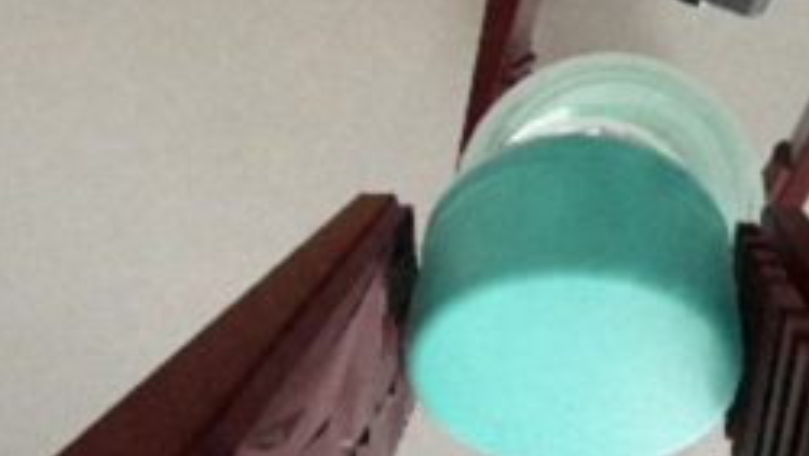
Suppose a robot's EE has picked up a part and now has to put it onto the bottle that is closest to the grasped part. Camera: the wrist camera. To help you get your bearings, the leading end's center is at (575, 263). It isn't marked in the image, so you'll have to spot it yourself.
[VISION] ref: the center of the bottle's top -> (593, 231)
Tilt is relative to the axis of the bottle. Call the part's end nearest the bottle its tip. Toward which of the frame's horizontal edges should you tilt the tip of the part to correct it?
Toward the bottom edge
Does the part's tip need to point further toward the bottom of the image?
Yes
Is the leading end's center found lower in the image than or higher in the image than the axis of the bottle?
Lower
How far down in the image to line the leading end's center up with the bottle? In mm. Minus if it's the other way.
-2.3
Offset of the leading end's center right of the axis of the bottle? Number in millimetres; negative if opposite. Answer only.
-0.8
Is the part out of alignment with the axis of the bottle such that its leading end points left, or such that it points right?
Left
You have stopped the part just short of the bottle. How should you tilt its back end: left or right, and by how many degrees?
Left, 2°
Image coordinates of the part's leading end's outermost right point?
(729, 261)
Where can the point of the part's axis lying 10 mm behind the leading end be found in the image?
(573, 331)
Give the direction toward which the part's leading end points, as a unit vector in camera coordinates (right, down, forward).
[0.05, -0.75, 0.66]
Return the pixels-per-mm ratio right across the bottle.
7.4
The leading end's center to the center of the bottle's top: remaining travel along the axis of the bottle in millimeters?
Unclear from nearly end-on: roughly 15 to 26 mm. A side view would help.
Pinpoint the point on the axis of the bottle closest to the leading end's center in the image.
(583, 243)
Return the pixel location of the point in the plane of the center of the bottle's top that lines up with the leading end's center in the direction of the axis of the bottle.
(587, 248)
